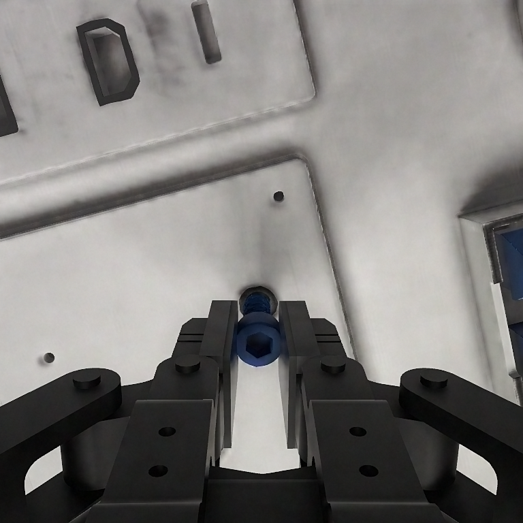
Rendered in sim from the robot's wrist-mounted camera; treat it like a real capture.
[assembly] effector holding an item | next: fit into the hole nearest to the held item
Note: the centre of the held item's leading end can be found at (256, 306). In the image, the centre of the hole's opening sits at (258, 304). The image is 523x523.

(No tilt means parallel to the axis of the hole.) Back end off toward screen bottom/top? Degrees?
Toward screen bottom, 7°

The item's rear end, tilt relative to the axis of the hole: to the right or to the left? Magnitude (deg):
1 degree right

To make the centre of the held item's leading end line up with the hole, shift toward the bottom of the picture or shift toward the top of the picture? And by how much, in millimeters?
0.2 mm up
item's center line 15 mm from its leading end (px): (257, 325)
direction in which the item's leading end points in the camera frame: [-0.03, -0.29, 0.96]
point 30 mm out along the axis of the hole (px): (258, 333)

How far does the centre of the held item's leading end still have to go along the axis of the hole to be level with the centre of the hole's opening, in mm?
Hard to tell from nearly end-on: probably 0 to 5 mm. A look from the side would settle it.
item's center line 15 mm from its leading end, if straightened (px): (257, 319)
